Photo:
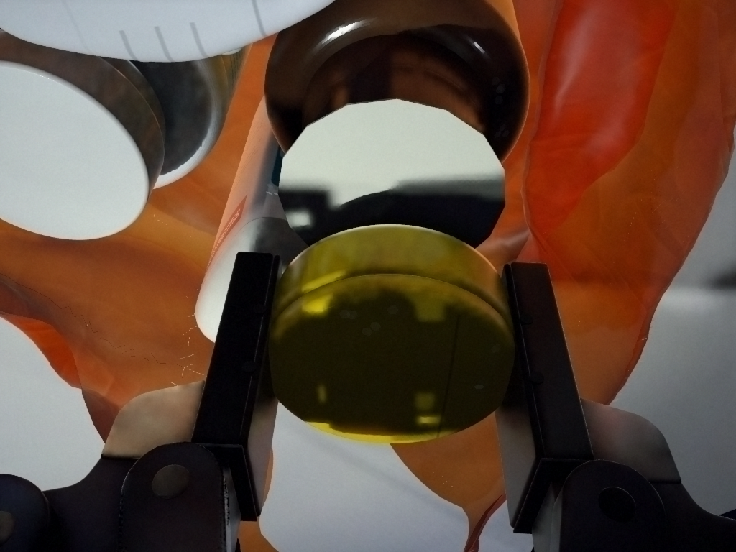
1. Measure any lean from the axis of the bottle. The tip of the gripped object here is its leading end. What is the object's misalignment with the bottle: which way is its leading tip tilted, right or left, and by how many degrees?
Left, 2 degrees

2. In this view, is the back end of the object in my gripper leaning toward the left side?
No

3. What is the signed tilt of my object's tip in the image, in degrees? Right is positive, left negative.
-2°

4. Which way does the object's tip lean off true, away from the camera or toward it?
Away

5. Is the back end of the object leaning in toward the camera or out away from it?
toward

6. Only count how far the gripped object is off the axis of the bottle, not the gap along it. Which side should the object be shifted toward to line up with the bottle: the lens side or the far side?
the lens side

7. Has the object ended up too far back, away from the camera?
Yes

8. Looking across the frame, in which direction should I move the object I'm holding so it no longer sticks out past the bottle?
To the left.
